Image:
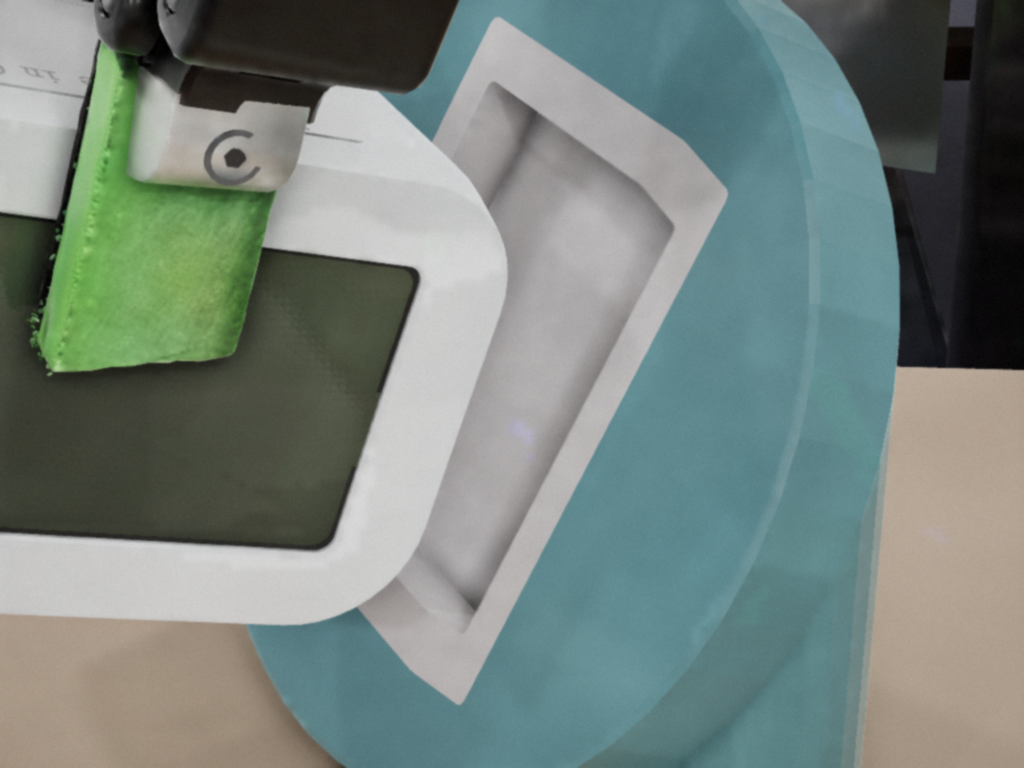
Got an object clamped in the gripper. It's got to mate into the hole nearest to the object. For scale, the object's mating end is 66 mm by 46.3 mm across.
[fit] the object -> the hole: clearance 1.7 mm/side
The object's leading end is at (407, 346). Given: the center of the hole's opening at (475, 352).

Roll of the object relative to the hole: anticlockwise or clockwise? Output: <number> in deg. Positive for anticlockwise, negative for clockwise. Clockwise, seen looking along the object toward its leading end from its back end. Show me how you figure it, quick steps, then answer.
Across its leading end, its midline runs from (359, 488) to (457, 197)
Matched to the hole, that would run from (360, 490) to (456, 195)
So it's rolled about 1° clockwise
So: -1

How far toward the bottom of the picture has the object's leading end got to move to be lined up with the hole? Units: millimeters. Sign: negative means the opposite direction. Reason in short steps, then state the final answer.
Leading end at (407, 346), hole at (475, 352)
Gap along the axis ≈ 13.8 mm
Pushed straight in, it lands at (479, 364)
Its miss has a component of 10.4 px toward the bottom of the picture
Scale that way ≈ 6.88 px/mm
Offset = 10.4 / 6.88 = 1.5 mm
So: -1.5

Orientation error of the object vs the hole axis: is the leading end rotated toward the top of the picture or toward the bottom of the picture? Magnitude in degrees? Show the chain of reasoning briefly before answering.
Leading end at (407, 346)
50 mm back along its center line: (70, 308)
If it were straight, that would be at (106, 272)
The difference has a component of 44.8 px toward the bottom of the picture
At about 7.76 px/mm, that's 44.8 / 7.76 = 5.8 mm
Its back end leans asin(5.8 / 50) = 7° that way, so its leading end points toward the top of the picture
So: 7° up

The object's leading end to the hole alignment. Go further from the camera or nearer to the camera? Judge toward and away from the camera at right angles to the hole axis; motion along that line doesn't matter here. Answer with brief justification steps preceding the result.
Leading end at (407, 346), hole at (475, 352)
Gap along the axis ≈ 13.8 mm
Pushed straight in, it lands at (479, 364)
Its miss has a component of 6.6 px nearer to the camera
Scale that way ≈ 4.4 px/mm
Offset = 6.6 / 4.4 = 1.5 mm
So: Further

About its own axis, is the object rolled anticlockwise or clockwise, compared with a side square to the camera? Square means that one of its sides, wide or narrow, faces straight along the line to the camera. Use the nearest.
Clockwise

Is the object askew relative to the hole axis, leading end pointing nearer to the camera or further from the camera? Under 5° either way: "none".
Nearer

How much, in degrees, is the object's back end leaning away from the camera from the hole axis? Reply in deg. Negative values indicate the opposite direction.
10
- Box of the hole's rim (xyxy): [300, 75, 681, 646]
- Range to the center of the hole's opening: 34.1 cm
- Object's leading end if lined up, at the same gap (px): (403, 334)
